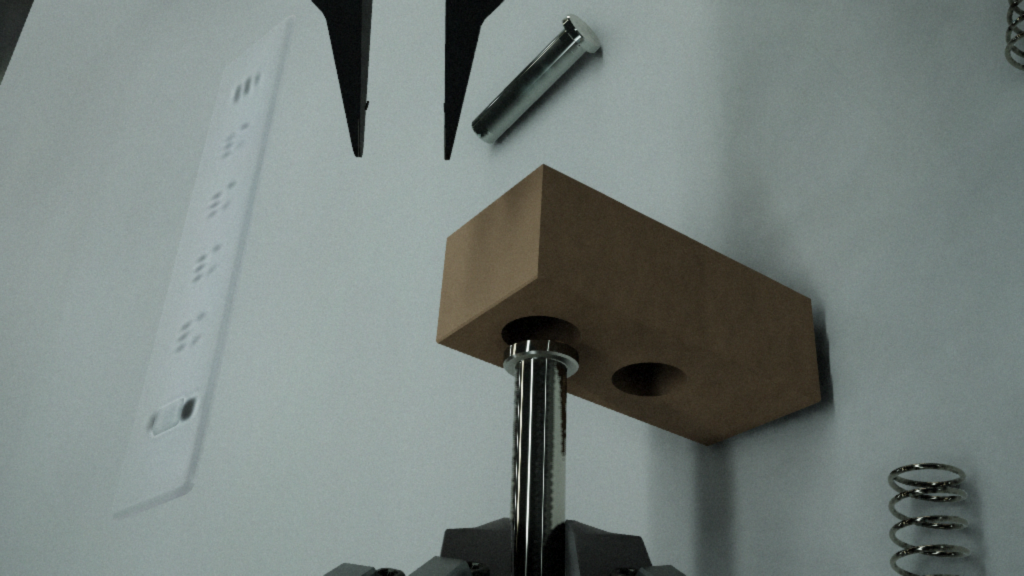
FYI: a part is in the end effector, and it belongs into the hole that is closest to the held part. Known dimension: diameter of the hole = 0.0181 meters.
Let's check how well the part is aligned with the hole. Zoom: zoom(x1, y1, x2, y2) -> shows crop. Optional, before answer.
zoom(330, 136, 770, 576)
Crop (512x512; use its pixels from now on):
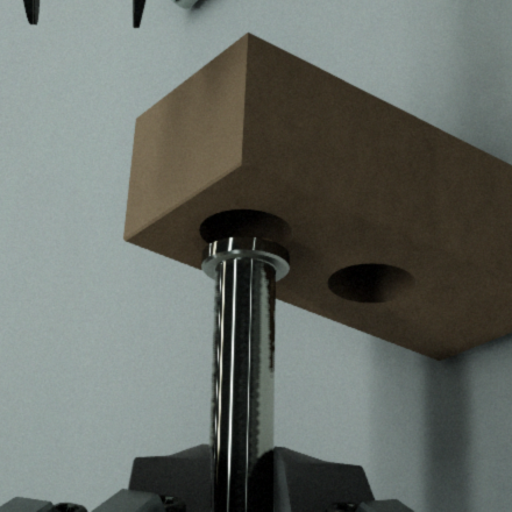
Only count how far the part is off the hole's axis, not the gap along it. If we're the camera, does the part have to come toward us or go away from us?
toward us
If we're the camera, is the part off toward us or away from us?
away from us
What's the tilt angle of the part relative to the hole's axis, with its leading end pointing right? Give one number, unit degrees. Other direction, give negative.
-1
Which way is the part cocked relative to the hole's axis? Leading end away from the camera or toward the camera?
Toward
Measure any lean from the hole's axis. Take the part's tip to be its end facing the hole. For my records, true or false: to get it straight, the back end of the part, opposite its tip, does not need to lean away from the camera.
True
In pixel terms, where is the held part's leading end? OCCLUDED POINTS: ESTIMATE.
(245, 253)
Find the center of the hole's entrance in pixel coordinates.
(246, 232)
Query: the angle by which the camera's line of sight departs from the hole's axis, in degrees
61°
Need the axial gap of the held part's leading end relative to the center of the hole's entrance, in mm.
2.4 mm
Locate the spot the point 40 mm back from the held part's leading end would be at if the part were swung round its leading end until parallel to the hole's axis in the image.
(236, 452)
